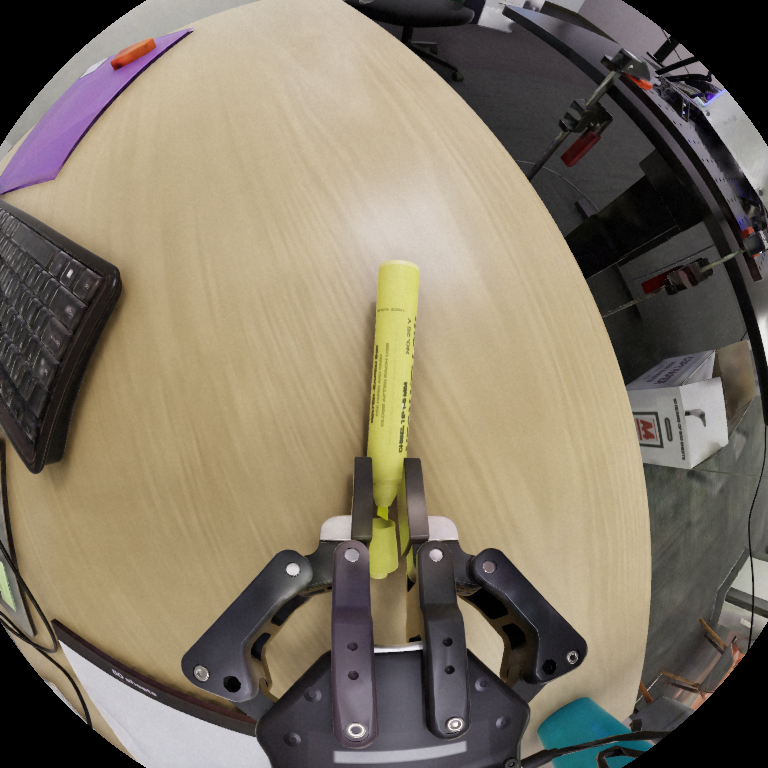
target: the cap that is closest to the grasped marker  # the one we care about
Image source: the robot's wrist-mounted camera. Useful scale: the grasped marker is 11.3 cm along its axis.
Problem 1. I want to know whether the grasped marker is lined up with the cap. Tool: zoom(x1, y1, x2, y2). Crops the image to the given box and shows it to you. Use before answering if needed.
zoom(320, 440, 430, 550)
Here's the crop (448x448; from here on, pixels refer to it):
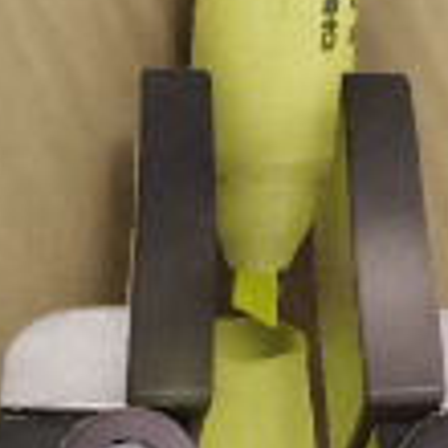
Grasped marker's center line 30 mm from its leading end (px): [280, 67]
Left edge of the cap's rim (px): [181, 338]
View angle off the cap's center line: 69°
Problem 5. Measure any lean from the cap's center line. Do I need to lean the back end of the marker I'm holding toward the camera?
No.
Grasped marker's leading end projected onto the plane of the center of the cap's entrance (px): [261, 340]
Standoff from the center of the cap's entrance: 2 mm
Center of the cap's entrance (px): [240, 339]
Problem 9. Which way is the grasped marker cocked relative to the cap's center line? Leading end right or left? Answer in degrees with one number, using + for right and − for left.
-3
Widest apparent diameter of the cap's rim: 116 px
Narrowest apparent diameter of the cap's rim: 40 px
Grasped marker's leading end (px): [261, 322]
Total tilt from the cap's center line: 7°
